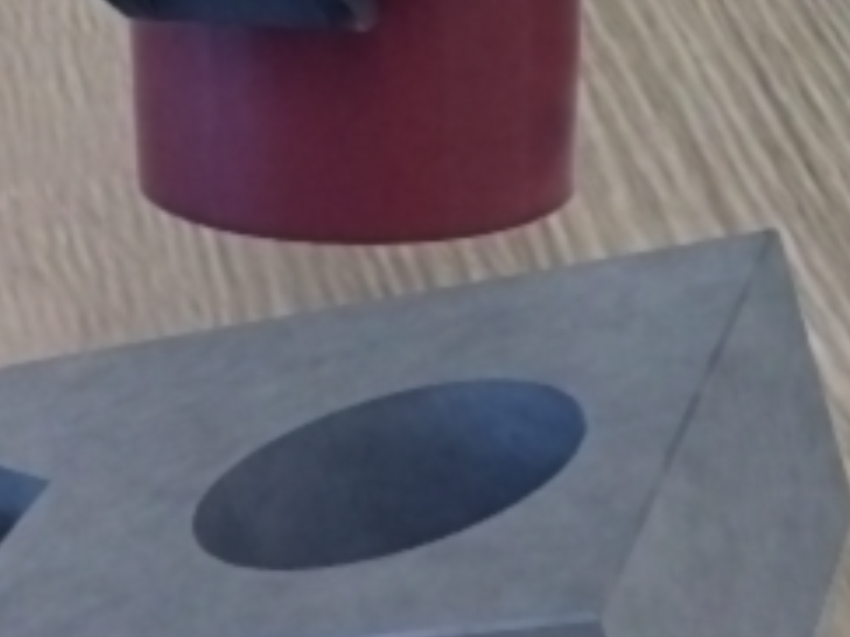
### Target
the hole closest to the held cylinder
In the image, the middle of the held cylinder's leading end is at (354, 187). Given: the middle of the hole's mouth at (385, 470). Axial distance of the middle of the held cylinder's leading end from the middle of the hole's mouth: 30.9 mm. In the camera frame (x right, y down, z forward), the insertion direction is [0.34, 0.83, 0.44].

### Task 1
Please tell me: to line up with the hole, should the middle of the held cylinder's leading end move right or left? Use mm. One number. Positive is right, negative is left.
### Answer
-6.6
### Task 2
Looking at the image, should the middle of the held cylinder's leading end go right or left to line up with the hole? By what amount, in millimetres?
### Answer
Left, 6.6 mm
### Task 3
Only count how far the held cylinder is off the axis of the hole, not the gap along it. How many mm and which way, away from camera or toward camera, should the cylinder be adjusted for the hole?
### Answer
5.6 mm away from the camera.
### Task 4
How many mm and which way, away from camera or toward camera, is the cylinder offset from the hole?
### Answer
5.6 mm toward the camera.
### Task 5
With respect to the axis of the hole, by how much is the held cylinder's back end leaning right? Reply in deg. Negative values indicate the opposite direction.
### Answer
+18.0
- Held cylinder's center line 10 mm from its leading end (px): (352, 82)
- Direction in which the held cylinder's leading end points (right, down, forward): [0.03, 0.89, 0.46]
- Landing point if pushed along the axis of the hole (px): (455, 469)
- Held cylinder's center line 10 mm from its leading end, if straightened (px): (319, 89)
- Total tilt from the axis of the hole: 18.0 degrees
